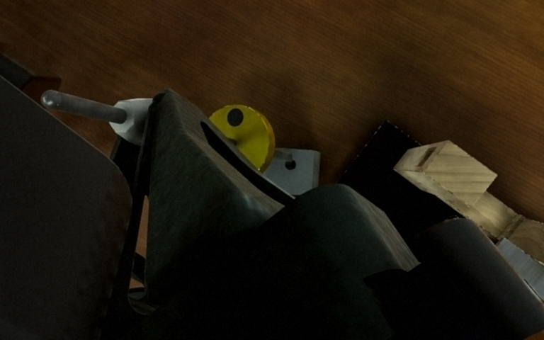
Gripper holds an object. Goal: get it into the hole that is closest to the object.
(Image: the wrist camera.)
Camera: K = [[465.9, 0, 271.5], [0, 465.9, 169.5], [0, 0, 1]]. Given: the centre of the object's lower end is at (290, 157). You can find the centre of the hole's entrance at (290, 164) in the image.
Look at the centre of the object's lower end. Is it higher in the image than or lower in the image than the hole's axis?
Higher

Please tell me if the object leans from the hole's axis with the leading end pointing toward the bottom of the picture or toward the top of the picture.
Down

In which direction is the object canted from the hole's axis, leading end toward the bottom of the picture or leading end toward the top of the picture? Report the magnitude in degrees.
Down, 4.1°

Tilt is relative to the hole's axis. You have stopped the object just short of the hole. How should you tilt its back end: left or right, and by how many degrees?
Right, 13.3°

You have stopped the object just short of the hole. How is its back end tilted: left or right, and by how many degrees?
Left, 13.3°
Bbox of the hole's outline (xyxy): [284, 159, 295, 170]
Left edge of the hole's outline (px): (284, 164)
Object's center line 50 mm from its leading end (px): (248, 147)
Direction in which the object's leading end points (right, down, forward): [0.38, 0.06, 0.92]
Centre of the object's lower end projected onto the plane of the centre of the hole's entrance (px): (291, 157)
